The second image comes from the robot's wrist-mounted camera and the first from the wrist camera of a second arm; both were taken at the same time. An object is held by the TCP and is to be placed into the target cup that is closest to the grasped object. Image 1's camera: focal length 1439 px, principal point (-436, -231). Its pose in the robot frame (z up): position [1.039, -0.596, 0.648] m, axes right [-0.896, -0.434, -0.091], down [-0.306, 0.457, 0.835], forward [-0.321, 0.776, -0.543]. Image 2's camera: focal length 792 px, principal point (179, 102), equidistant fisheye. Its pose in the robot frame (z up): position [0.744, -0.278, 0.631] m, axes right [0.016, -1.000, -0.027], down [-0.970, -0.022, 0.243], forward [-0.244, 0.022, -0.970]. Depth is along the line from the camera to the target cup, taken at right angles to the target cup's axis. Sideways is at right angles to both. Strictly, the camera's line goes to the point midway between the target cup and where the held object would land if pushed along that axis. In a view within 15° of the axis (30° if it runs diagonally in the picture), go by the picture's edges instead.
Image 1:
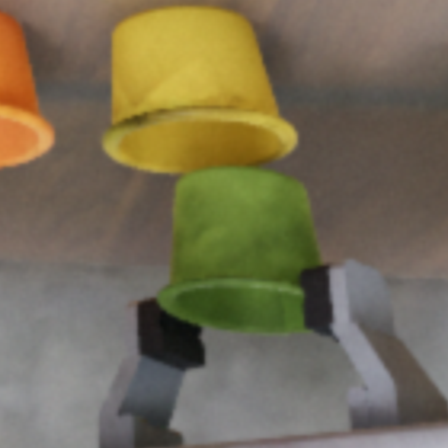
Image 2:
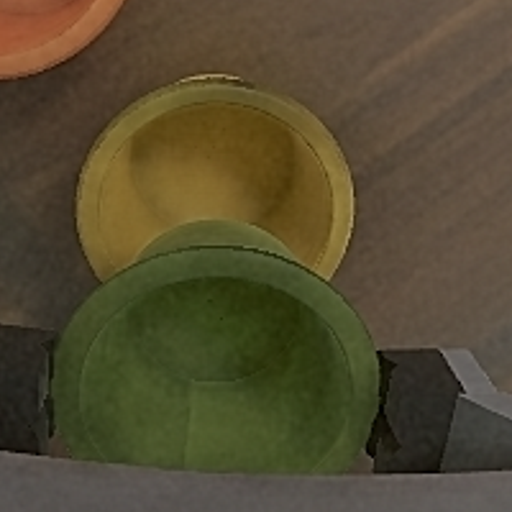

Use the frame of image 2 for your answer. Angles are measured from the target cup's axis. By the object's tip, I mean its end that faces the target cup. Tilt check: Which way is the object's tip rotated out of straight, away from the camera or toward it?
The tip is rotated 5° away from the camera.

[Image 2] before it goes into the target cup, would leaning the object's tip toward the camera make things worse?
no

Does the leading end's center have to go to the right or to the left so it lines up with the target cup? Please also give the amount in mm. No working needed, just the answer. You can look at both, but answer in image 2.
right, 0.6 mm

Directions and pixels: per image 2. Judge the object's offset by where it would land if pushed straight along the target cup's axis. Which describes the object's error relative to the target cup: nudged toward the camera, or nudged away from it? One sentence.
It's nudged away from the camera.

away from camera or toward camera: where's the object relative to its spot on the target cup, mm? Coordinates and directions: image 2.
away from camera, 14.7 mm
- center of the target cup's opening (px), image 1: (198, 146)
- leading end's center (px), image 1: (239, 186)
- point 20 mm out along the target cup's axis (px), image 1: (207, 211)
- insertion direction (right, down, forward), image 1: [0.09, -0.83, 0.54]
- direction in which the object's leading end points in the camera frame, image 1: [0.18, -0.81, 0.56]
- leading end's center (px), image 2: (215, 306)
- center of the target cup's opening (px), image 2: (215, 218)
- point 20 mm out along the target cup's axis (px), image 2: (217, 262)
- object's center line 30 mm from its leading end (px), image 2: (216, 380)
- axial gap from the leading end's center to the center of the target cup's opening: 9.3 mm
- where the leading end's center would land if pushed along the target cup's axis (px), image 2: (214, 284)
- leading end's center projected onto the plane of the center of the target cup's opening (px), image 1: (234, 156)
